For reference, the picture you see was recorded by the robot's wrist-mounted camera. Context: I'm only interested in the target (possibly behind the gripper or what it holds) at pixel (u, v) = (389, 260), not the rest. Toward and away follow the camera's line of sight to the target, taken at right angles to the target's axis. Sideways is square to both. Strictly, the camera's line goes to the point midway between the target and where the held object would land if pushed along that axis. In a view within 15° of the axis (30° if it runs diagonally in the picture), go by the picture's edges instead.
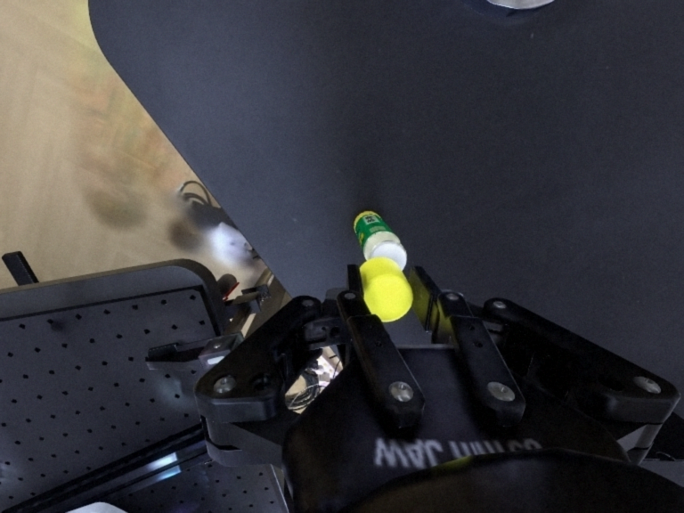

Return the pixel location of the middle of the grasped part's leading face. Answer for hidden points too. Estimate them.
(379, 278)
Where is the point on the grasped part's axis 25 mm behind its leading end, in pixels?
(385, 296)
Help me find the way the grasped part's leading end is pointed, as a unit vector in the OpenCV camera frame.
[-0.03, -0.34, 0.94]
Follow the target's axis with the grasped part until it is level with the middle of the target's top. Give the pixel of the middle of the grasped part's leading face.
(376, 272)
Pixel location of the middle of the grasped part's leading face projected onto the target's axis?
(392, 266)
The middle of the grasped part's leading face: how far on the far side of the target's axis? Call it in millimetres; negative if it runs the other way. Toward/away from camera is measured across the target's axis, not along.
+4.0
